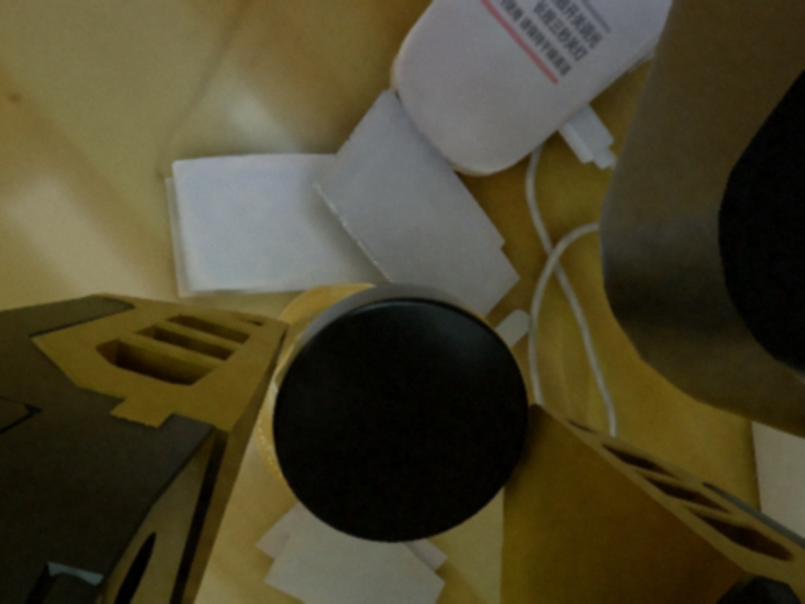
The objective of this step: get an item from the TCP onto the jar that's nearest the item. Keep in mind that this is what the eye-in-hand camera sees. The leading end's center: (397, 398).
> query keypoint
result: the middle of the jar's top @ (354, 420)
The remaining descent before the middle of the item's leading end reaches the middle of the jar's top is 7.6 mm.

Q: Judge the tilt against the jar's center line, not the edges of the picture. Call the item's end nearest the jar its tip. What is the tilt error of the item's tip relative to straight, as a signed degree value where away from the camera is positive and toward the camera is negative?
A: -2.4°
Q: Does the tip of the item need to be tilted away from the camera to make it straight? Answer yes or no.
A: yes
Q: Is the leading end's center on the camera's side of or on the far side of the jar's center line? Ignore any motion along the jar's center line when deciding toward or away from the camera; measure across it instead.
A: camera's side
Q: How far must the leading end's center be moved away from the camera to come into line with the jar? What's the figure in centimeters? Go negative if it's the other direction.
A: 0.56
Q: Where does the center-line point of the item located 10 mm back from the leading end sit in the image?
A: (402, 419)
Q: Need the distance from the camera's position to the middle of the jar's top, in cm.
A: 12.3 cm
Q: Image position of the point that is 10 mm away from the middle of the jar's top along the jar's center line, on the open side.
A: (357, 439)
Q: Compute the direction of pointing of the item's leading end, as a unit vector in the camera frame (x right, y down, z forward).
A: [-0.11, -0.22, 0.97]
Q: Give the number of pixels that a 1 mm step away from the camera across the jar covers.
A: 4.2
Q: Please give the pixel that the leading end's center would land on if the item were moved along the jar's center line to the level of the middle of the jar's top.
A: (392, 386)
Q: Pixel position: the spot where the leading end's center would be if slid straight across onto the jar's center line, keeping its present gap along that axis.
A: (356, 434)
